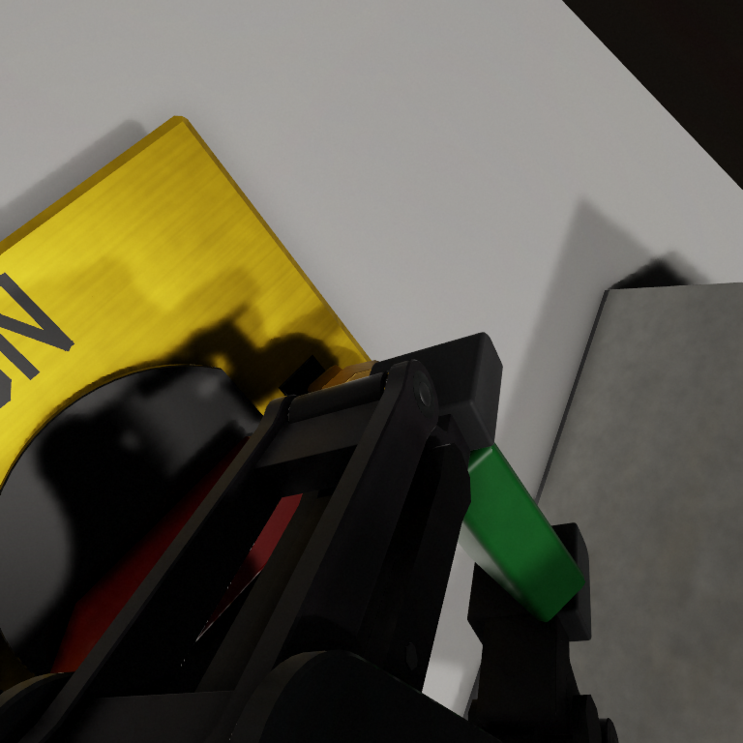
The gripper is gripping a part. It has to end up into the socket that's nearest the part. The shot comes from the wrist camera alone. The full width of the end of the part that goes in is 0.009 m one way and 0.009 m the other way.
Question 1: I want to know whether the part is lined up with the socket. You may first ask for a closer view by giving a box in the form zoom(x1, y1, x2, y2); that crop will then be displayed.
zoom(250, 330, 370, 450)
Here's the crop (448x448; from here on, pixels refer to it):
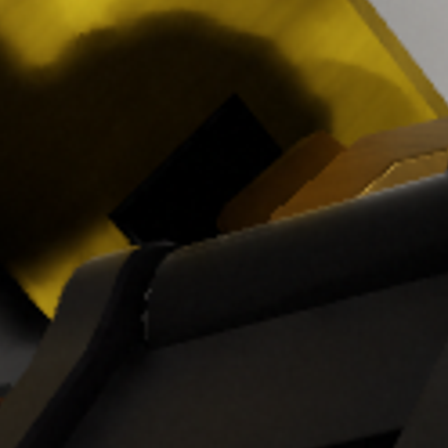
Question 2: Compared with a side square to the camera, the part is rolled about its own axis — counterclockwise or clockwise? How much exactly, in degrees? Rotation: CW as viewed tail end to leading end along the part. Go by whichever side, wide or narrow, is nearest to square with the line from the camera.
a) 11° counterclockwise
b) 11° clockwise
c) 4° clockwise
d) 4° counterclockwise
b
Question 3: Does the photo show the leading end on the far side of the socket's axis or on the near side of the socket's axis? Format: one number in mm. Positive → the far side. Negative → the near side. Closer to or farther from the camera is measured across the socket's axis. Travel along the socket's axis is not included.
+2.3
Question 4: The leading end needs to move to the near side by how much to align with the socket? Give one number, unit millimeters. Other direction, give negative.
+2.3
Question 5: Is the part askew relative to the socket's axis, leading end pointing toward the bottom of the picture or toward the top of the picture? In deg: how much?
Up, 13°
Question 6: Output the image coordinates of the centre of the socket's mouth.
(226, 219)
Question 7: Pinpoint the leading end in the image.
(291, 212)
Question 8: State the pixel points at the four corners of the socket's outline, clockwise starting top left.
(118, 216), (234, 103), (329, 222), (219, 335)
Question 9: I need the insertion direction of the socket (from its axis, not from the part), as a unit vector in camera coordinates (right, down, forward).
[-0.50, -0.06, 0.86]
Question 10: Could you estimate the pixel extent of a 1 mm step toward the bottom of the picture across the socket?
15.4
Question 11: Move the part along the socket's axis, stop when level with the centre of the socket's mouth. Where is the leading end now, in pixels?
(261, 206)
